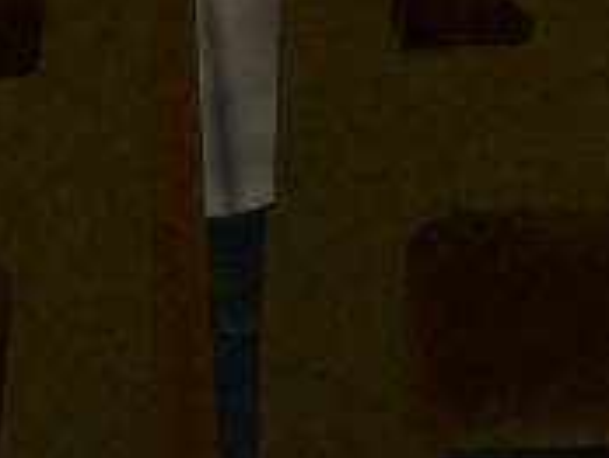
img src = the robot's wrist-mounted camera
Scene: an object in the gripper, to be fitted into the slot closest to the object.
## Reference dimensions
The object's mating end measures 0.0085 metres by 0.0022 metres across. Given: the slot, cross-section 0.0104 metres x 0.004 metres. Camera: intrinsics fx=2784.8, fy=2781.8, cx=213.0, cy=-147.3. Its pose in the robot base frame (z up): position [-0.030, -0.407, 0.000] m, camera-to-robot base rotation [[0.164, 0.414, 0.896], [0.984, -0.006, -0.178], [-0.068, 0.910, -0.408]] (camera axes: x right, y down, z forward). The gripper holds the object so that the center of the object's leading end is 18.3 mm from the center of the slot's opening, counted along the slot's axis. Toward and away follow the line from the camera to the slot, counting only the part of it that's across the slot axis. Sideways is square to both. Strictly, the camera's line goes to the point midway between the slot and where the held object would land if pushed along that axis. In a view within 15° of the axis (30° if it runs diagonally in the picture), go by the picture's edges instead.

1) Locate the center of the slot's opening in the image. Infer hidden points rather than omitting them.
(282, 300)
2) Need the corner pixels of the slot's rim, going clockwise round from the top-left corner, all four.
(198, 268), (370, 267), (369, 334), (194, 334)
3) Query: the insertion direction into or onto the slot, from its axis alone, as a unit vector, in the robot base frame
[1.00, 0.00, 0.00]
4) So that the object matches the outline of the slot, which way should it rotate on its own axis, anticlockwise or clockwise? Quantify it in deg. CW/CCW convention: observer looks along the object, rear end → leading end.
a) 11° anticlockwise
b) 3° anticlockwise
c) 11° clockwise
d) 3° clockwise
d
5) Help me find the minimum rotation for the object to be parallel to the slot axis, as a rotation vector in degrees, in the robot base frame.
[0, 1, 7]
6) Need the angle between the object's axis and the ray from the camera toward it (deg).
18°
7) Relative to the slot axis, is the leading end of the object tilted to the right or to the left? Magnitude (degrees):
left, 6°
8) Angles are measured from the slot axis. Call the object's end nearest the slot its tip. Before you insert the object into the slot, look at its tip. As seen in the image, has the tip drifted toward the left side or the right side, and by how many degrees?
The left side, 6 degrees
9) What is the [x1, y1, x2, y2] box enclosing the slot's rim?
[194, 267, 370, 334]
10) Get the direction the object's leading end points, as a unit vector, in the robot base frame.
[0.99, -0.11, 0.02]
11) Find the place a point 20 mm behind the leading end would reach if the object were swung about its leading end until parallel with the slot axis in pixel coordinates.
(152, 67)
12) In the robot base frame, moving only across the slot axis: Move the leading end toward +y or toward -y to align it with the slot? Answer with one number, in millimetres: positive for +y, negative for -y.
0.7
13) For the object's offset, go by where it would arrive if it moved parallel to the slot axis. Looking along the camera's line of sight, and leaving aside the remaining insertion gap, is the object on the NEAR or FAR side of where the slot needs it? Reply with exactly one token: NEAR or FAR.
FAR
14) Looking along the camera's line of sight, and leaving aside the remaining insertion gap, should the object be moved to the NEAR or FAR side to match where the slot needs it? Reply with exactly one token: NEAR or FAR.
NEAR
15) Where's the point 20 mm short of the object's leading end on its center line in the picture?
(201, 62)
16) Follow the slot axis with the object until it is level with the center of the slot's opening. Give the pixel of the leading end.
(271, 289)
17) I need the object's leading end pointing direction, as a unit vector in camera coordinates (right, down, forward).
[0.05, 0.43, 0.90]
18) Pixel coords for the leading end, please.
(221, 195)
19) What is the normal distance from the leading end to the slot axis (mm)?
1.0 mm
